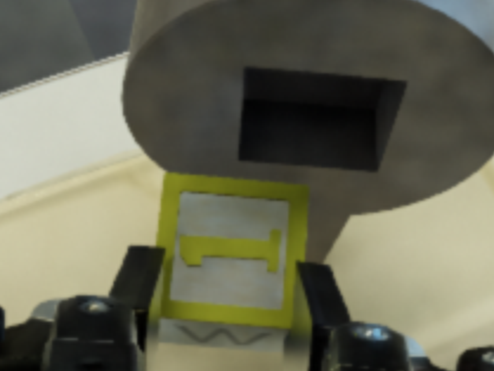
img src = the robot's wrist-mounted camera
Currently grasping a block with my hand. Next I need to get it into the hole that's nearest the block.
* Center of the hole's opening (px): [317, 123]
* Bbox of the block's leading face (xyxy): [164, 172, 309, 230]
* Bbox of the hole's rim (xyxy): [237, 66, 408, 172]
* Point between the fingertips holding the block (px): [224, 305]
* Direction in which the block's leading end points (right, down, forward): [0.08, -0.96, 0.26]
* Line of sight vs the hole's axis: 55°
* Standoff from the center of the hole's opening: 11.8 mm
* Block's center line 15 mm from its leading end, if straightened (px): [229, 266]
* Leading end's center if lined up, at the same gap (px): [316, 171]
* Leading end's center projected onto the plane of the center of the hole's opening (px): [237, 157]
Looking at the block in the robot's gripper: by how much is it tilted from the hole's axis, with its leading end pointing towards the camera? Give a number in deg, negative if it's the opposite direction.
11
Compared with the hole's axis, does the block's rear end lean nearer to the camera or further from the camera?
Further
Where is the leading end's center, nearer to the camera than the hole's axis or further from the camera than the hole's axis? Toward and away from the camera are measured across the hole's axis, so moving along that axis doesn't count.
Further
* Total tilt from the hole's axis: 11°
